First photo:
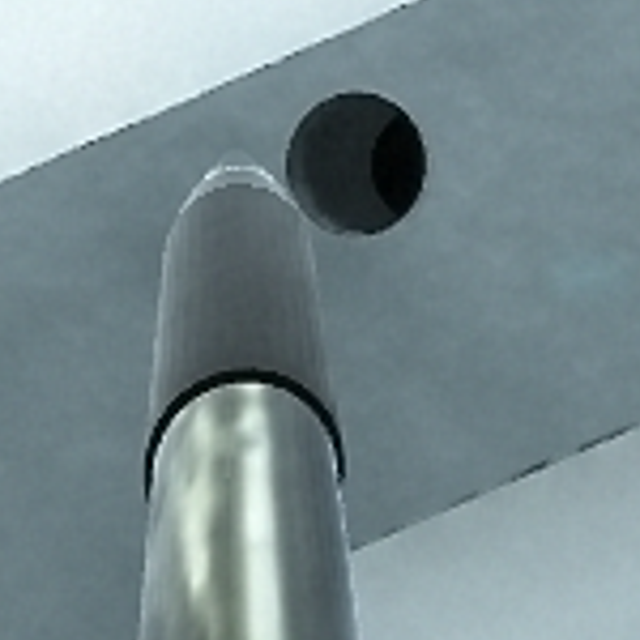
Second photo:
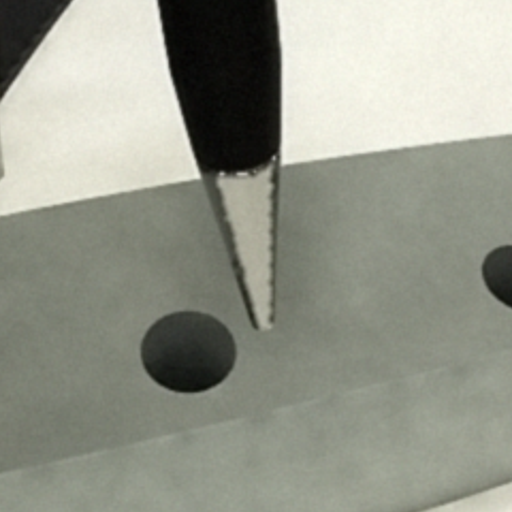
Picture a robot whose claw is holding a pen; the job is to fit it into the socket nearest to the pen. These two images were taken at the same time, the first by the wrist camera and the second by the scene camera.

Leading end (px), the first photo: [235, 165]
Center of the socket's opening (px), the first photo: [355, 164]
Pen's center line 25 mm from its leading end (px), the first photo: [238, 247]
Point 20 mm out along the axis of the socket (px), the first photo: [305, 163]
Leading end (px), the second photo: [263, 324]
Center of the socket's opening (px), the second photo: [188, 350]
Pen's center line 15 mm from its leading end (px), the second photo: [244, 198]
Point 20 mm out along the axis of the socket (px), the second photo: [191, 225]
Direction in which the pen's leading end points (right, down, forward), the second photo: [0.06, 0.71, 0.70]
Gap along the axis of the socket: 6.5 mm
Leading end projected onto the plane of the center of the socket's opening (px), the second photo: [257, 358]
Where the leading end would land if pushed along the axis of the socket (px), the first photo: [254, 165]
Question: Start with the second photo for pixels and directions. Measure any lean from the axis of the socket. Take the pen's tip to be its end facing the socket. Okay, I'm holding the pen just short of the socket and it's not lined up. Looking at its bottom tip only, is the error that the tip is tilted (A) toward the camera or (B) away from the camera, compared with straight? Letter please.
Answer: A
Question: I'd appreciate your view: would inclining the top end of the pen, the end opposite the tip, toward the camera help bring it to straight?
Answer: Yes
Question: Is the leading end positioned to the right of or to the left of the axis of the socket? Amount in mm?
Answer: 7.3 mm right
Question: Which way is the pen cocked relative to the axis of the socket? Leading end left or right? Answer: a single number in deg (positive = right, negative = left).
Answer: 12
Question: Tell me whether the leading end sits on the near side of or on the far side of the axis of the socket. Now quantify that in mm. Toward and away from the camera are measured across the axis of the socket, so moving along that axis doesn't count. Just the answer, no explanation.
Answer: 0.2 mm to the near side
